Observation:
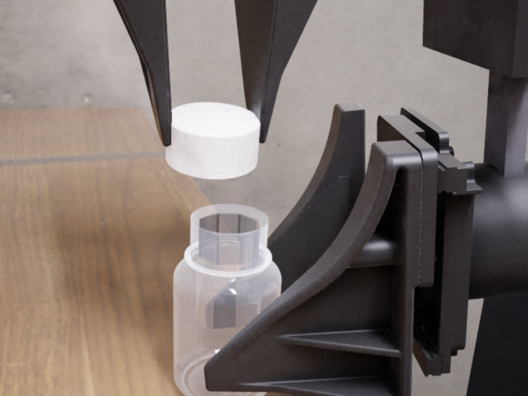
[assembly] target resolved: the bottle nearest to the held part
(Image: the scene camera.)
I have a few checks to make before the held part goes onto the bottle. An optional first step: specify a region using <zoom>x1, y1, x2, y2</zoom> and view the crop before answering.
<zoom>100, 40, 310, 250</zoom>
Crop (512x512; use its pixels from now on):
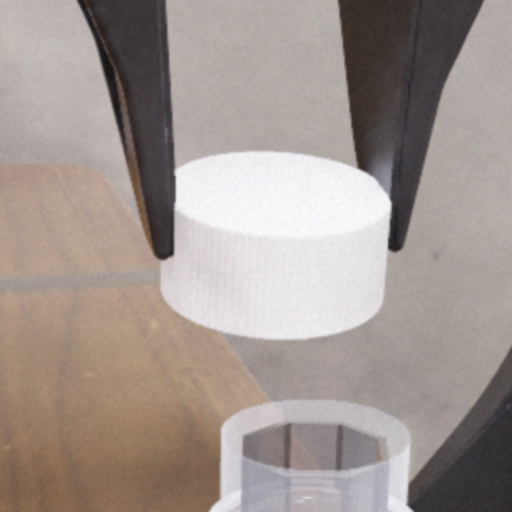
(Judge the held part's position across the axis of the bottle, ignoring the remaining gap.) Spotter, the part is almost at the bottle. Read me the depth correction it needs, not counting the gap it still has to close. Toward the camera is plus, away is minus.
+7.3 mm
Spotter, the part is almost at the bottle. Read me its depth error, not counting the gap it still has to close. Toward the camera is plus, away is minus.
-7.3 mm
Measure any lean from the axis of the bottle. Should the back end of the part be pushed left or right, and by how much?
Left, 2.2°
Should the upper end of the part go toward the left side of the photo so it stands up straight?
Yes
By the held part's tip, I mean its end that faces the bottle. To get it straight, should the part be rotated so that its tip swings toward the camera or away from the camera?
Toward the camera
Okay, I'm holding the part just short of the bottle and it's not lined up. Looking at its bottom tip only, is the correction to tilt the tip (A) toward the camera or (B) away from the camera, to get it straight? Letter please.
A
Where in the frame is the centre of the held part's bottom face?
x=272, y=290
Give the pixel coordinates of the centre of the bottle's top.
x=315, y=447
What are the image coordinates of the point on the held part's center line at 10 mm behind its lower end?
x=275, y=234
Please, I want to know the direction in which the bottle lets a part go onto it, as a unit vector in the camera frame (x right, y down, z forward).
[-0.04, 0.94, 0.34]
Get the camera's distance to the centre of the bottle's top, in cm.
25.8 cm
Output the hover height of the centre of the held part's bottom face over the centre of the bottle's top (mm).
25.2
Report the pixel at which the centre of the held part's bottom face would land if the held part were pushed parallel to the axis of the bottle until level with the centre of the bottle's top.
x=270, y=430
